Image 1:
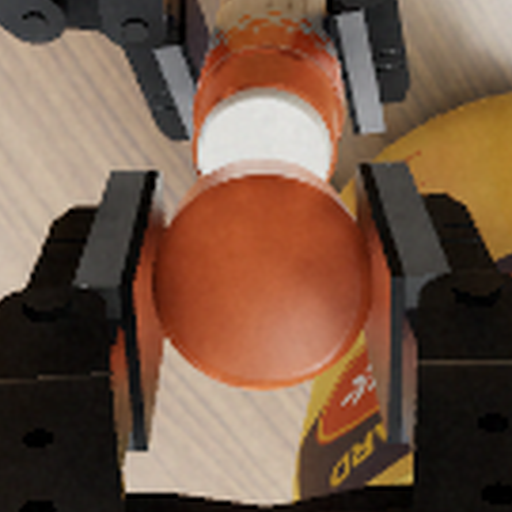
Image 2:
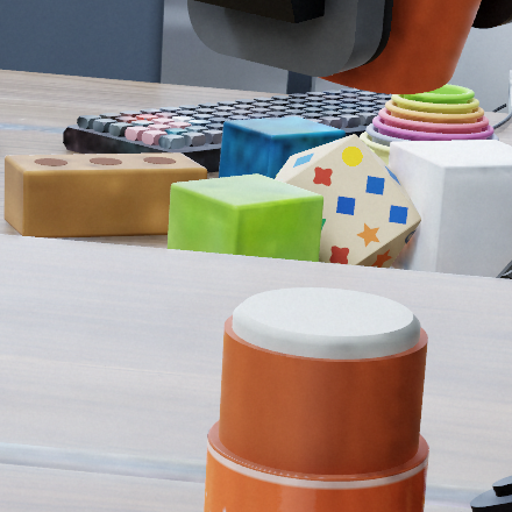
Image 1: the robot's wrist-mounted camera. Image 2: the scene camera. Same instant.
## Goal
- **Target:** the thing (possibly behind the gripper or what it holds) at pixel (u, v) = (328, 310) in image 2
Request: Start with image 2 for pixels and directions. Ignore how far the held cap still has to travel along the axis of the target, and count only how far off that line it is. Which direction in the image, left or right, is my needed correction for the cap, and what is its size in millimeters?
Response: Right, 1 mm
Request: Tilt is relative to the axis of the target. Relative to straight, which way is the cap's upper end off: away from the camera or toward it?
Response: Its upper end is off toward the camera.
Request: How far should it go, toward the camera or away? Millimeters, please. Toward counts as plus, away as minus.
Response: -1 mm
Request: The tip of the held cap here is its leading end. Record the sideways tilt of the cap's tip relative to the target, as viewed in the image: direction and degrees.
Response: Left, 14°
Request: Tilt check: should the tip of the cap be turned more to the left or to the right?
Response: right
